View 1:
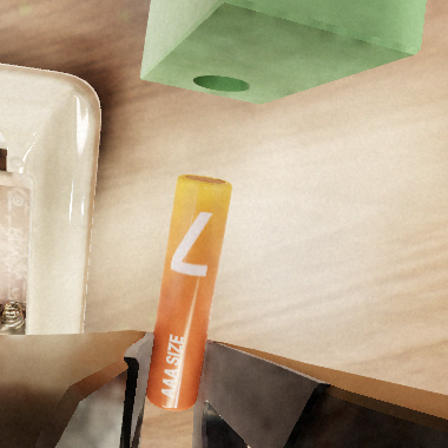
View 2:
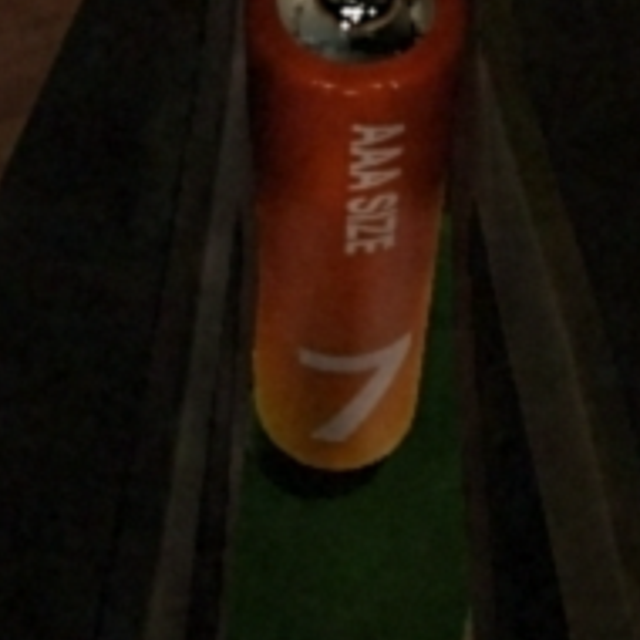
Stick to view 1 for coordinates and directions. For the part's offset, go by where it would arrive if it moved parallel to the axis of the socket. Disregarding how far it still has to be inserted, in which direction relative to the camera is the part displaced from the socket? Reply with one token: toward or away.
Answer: toward
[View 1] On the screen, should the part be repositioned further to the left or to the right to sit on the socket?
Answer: It should be repositioned further to the right.
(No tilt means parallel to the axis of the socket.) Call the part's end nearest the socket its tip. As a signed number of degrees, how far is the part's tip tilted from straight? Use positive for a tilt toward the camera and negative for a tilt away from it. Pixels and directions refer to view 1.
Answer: +10.1°
